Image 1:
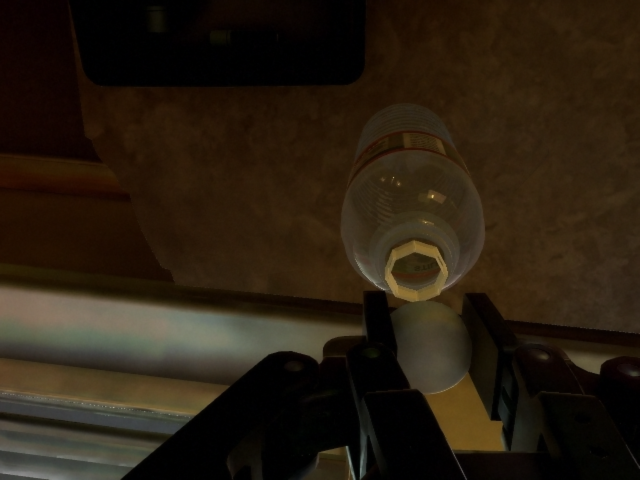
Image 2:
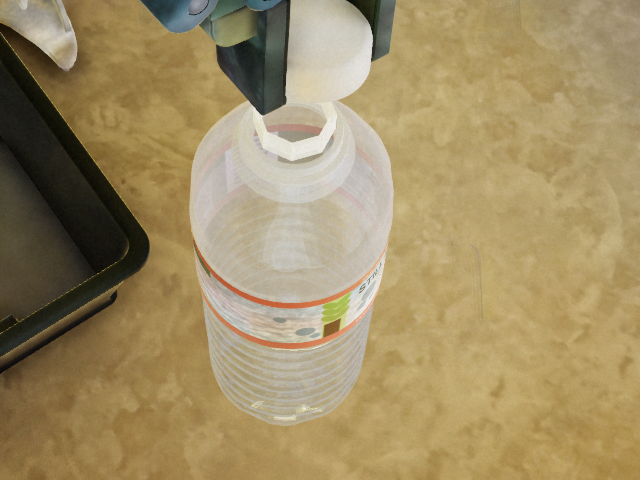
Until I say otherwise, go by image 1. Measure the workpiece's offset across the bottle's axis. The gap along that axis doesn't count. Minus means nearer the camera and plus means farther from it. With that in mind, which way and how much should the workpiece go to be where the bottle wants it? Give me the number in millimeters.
-6.3 mm
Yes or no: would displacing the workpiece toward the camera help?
Yes
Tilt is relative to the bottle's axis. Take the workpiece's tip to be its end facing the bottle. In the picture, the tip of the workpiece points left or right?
left
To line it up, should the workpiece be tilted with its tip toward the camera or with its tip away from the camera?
Tilt it 5° with its tip toward the camera.
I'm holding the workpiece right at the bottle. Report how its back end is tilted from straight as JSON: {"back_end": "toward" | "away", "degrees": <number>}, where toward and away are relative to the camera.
{"back_end": "toward", "degrees": 5}
